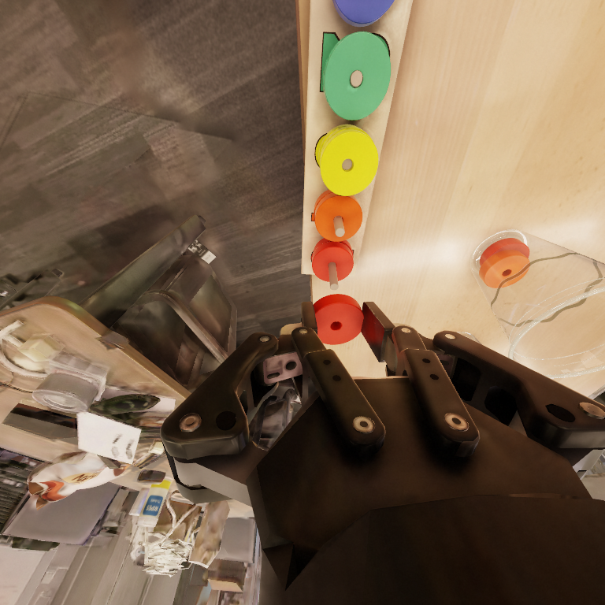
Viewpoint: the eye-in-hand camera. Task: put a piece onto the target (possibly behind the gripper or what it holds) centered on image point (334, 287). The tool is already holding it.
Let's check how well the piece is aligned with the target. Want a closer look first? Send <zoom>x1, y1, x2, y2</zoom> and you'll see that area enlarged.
<zoom>280, 270, 380, 370</zoom>
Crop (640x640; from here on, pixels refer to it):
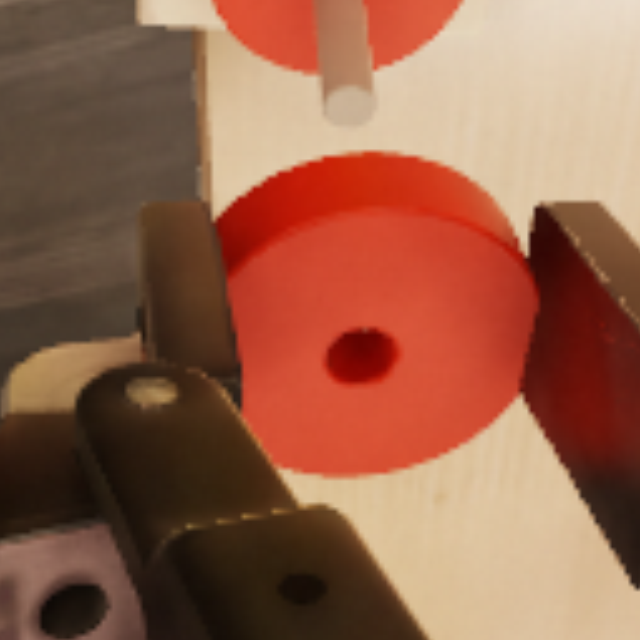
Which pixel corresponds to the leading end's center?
(350, 290)
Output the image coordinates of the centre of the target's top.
(349, 109)
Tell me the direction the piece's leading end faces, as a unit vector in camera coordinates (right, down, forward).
[-0.06, -0.59, 0.81]
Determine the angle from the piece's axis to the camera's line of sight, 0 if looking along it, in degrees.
41
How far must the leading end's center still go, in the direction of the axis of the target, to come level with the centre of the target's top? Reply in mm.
32.8 mm
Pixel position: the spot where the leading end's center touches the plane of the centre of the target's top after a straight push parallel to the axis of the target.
(332, 105)
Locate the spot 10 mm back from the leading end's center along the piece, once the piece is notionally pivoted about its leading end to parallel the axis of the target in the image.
(357, 358)
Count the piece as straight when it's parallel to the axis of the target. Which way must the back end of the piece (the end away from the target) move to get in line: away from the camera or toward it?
Away from the camera
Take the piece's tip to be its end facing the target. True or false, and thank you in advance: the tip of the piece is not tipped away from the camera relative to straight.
False
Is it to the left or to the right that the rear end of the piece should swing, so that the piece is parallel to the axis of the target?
Left
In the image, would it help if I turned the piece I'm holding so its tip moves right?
Yes
